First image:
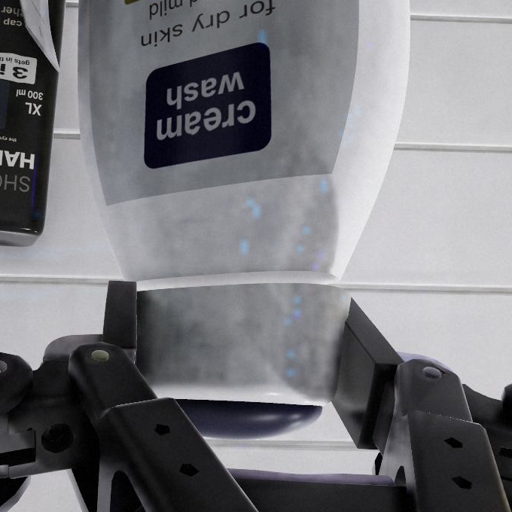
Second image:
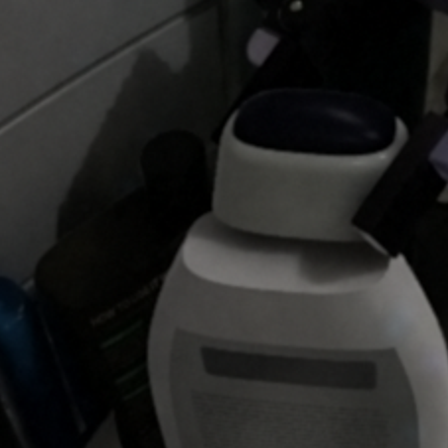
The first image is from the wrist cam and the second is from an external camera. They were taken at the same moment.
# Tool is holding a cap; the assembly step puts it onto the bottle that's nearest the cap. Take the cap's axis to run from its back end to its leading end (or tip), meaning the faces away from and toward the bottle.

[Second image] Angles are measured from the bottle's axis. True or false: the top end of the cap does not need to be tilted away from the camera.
True
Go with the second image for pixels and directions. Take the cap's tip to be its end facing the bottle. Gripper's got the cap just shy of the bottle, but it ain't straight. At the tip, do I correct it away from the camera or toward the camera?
Away
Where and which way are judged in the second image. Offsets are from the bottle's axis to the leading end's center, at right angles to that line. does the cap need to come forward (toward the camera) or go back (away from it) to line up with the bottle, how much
forward, 12 mm
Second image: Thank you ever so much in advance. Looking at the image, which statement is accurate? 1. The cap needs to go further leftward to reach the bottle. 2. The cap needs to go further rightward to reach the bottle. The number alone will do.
1
